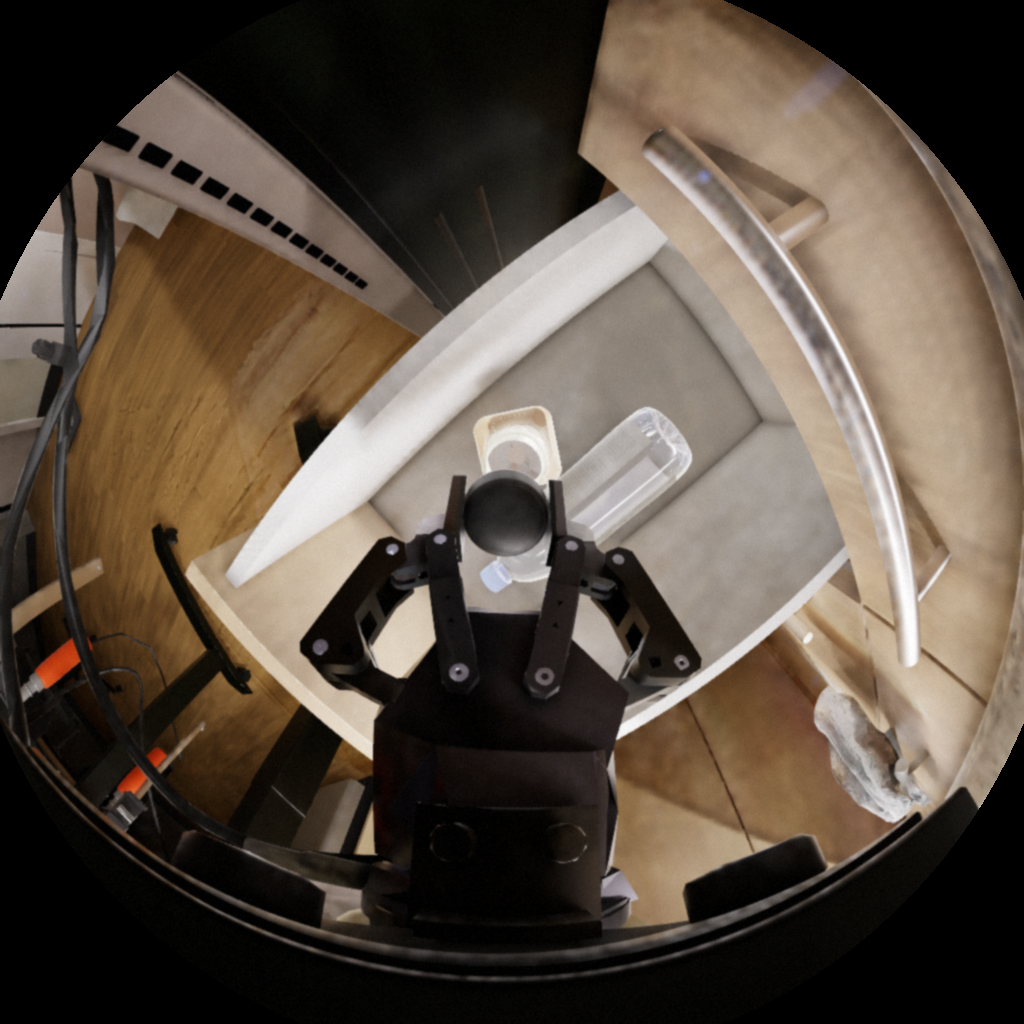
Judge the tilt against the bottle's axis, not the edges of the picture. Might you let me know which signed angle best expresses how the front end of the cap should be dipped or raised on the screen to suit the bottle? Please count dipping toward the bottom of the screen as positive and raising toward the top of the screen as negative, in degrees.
+6°
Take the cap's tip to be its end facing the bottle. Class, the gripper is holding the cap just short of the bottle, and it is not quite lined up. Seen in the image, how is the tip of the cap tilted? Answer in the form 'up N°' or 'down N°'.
up 6°
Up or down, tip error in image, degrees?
Up 6°
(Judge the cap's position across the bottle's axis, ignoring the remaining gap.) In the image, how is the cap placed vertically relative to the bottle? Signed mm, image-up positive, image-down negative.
-15 mm
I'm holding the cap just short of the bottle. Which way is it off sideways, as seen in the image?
Left.
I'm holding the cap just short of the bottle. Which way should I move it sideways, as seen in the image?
Right.
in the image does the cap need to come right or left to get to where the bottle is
right
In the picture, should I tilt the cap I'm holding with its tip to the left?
No
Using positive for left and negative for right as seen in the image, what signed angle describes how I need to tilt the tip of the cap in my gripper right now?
-3°
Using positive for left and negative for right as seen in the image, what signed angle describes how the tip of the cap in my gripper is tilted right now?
3°
